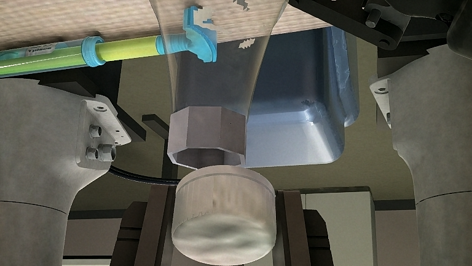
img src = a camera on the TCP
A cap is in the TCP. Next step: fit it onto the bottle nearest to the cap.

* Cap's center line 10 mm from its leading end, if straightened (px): [223, 226]

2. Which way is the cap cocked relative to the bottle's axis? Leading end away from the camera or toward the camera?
Away

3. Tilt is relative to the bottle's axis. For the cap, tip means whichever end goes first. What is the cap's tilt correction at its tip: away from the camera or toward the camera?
The tip needs 21.1° toward the camera.
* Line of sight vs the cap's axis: 55.1°
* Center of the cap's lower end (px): [225, 195]
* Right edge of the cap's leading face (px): [274, 197]
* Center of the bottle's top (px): [207, 159]
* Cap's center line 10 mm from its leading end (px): [224, 222]
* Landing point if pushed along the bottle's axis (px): [226, 160]
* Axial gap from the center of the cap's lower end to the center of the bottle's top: 11 mm
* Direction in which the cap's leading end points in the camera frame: [0.02, -0.75, 0.66]
